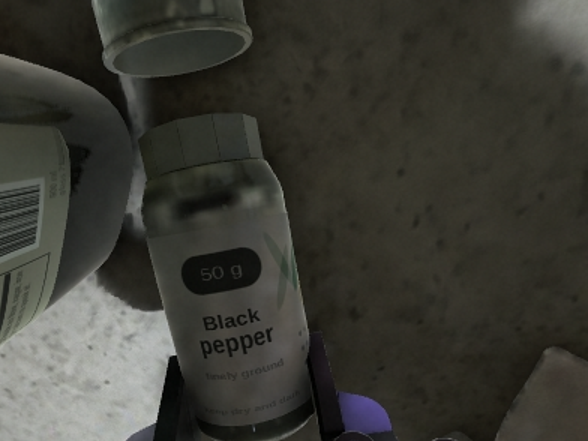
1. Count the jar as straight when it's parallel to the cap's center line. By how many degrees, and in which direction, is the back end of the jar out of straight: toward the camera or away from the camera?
7.3°, toward the camera
